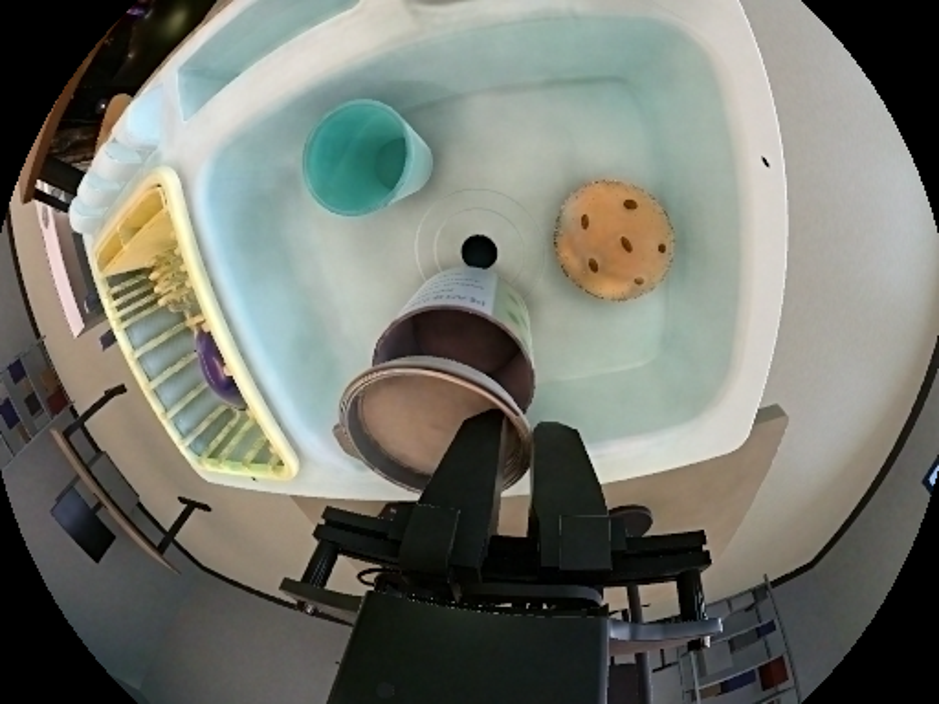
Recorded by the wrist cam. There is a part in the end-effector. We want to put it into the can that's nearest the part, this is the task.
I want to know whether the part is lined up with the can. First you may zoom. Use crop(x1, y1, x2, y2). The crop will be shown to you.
crop(280, 240, 620, 580)
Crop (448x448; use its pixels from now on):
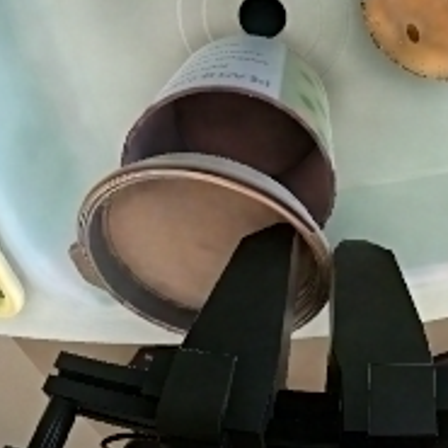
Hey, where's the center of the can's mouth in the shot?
(224, 189)
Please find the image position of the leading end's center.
(206, 246)
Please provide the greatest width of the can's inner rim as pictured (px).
207
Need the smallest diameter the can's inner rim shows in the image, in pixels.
171
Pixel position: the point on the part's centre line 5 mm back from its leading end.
(202, 260)
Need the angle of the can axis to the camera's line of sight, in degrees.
34.9
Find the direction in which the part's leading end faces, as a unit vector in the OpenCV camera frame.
[0.16, -0.55, 0.82]
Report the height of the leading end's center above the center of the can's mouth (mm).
19
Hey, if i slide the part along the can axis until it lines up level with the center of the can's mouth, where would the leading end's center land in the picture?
(219, 205)
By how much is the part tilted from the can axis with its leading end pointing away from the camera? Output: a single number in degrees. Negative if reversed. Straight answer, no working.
-6.0
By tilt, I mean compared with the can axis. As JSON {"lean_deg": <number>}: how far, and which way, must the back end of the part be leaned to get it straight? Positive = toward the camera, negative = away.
{"lean_deg": 6.0}
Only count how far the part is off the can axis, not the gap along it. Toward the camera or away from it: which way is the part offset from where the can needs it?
Away
